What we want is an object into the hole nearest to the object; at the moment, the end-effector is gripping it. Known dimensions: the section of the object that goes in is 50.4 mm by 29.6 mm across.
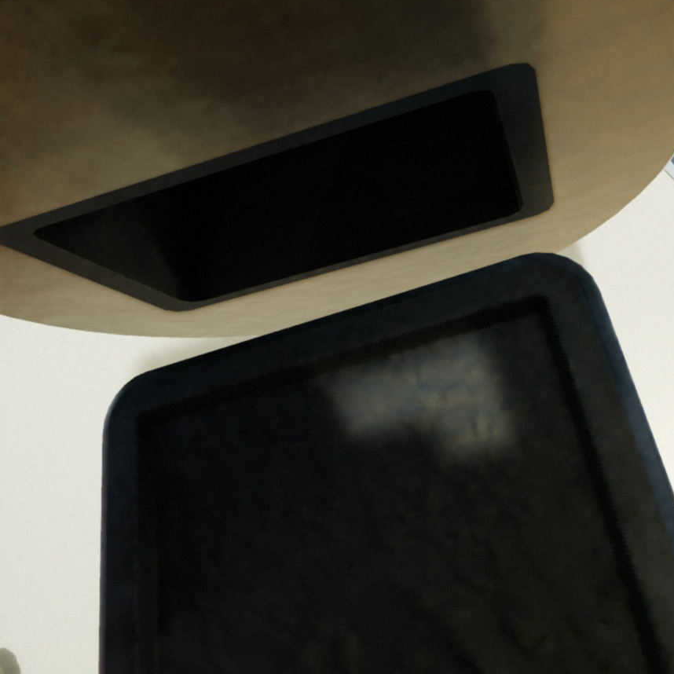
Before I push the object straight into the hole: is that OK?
Not yet. Tilt the object's tail end 6 degrees farther from the camera, pivoting on its leading end. Shift the object 5.6 mm left. Then guide it straight in.
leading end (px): (372, 349)
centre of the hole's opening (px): (304, 220)
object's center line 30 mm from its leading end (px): (427, 643)
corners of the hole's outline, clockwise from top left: (25, 232), (493, 83), (525, 211), (189, 304)
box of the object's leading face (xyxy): [113, 232, 578, 424]
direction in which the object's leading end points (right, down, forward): [-0.19, -0.87, 0.45]
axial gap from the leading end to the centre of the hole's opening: 17.6 mm
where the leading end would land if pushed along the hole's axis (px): (349, 213)
